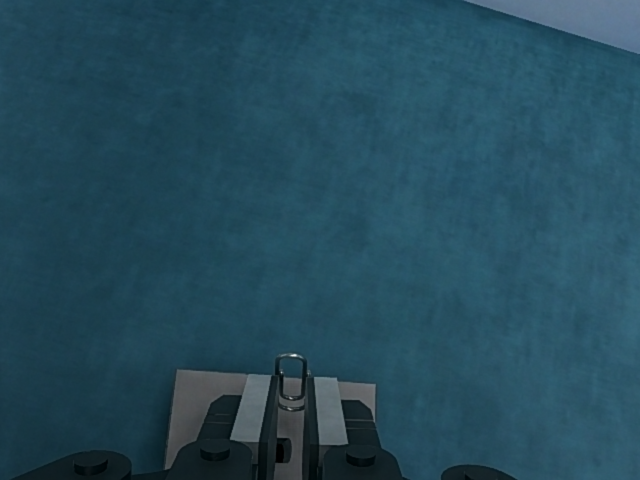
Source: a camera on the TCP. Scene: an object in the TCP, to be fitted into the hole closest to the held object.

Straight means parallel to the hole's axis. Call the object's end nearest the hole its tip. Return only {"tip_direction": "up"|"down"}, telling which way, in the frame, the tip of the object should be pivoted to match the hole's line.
{"tip_direction": "up"}
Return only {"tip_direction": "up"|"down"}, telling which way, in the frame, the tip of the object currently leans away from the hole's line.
{"tip_direction": "down"}
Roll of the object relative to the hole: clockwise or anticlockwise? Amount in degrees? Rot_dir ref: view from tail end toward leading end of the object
clockwise, 3 degrees
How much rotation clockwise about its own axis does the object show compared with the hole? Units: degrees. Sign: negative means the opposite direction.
3
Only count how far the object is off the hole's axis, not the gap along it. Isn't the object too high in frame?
Yes
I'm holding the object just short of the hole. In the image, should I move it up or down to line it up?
down
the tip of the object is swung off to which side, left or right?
right
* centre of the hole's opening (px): (265, 449)
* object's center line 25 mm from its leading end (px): (292, 362)
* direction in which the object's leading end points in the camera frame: [-0.04, 0.61, 0.79]
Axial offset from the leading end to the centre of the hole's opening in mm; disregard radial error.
Unclear when looking along the axis: roughly 0 to 19 mm. A look from the side would help.
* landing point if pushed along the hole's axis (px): (289, 411)
